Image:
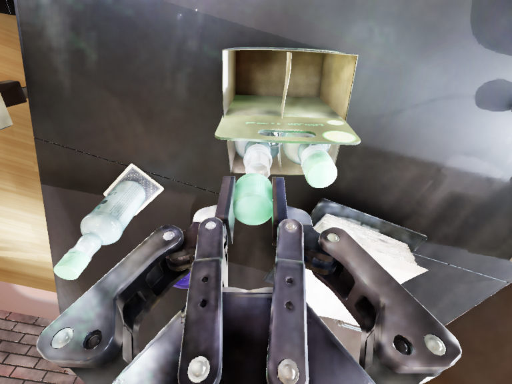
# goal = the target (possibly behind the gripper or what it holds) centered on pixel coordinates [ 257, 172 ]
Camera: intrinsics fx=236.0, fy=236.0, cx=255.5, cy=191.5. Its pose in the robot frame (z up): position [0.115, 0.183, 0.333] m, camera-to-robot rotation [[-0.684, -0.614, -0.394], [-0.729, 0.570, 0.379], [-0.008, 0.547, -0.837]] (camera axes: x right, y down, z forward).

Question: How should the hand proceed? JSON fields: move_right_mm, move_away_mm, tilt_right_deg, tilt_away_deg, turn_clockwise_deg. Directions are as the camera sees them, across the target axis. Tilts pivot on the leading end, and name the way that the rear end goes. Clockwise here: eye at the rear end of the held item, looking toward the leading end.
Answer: {"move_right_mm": 2.9, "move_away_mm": 6.5, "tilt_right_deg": 0, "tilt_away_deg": -2, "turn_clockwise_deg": 0}
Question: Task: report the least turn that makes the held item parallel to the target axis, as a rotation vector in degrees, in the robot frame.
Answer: [2, 2, 0]
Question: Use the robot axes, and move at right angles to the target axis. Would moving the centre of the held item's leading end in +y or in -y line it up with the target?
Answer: +y
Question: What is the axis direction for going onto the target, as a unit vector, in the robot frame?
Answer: [0.00, 0.00, -1.00]
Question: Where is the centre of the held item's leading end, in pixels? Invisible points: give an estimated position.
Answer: (253, 188)
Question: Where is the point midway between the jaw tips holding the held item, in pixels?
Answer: (253, 188)
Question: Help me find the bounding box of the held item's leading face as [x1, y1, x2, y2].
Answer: [235, 172, 272, 203]
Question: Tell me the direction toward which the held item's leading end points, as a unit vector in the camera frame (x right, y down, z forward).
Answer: [0.01, -0.58, 0.81]
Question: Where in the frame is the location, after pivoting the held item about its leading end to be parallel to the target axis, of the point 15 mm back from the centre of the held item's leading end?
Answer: (253, 201)
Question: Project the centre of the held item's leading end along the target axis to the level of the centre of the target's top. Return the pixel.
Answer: (254, 165)
